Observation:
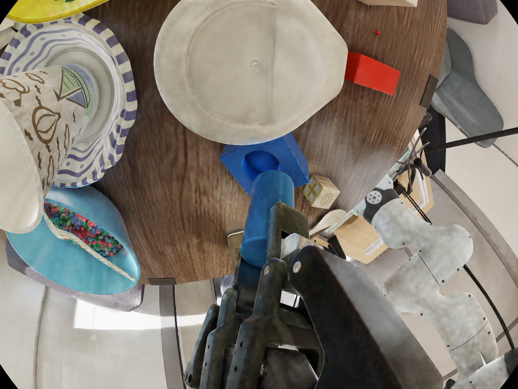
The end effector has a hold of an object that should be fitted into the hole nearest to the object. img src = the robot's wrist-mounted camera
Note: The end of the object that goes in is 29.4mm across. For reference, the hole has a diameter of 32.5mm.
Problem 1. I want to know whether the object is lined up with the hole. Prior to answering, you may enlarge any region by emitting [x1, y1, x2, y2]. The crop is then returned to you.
[190, 100, 330, 240]
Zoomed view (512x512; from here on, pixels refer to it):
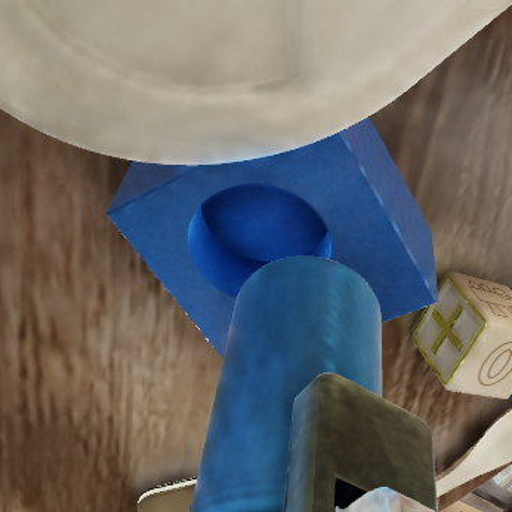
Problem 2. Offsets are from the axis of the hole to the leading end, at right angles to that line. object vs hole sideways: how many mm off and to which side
12.5 mm, right
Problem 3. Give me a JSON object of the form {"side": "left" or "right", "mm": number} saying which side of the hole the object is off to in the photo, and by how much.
{"side": "right", "mm": 12.5}
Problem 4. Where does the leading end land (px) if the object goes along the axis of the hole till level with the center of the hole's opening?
[314, 249]
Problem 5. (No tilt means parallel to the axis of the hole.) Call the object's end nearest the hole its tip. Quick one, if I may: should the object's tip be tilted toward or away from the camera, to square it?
Toward
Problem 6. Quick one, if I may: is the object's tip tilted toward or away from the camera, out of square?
Away
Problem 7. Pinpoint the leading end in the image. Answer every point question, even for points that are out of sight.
[307, 315]
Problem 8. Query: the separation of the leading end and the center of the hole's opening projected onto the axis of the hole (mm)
23.0 mm
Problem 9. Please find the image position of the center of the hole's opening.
[258, 246]
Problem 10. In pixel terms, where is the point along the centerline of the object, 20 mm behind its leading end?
[300, 383]
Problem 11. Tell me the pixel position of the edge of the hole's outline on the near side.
[266, 184]
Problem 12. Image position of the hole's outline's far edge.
[251, 301]
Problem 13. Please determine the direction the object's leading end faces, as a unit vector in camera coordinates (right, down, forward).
[0.12, -0.64, 0.76]
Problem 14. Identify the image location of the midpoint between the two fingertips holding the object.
[307, 460]
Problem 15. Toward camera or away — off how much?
1.6 mm toward the camera.
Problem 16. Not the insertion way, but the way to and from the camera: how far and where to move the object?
1.6 mm farther from the camera
